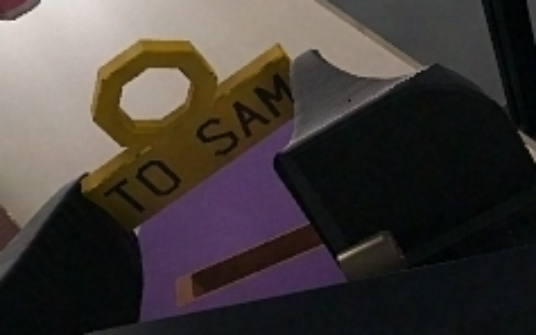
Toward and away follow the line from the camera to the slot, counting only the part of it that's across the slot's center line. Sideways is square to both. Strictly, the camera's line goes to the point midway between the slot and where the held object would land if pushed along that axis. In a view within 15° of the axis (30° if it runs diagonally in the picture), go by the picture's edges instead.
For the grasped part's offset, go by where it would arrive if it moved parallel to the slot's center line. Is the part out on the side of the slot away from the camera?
Yes

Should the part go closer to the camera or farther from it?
Closer

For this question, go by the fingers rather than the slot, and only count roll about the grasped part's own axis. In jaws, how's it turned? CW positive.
-8°

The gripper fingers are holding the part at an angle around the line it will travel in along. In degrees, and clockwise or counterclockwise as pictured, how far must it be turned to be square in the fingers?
8 degrees, clockwise

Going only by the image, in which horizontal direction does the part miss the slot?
Leftward

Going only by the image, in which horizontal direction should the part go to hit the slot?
Rightward

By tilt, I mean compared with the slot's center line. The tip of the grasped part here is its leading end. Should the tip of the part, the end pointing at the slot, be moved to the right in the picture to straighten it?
No

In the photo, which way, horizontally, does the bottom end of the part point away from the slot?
Right

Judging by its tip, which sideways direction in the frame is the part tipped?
Right

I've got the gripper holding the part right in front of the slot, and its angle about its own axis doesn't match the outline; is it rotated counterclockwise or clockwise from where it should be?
It's rotated 9° counterclockwise from where it should be.

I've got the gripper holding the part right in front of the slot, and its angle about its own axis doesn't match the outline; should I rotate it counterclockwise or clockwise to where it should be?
Rotate it 9° clockwise.
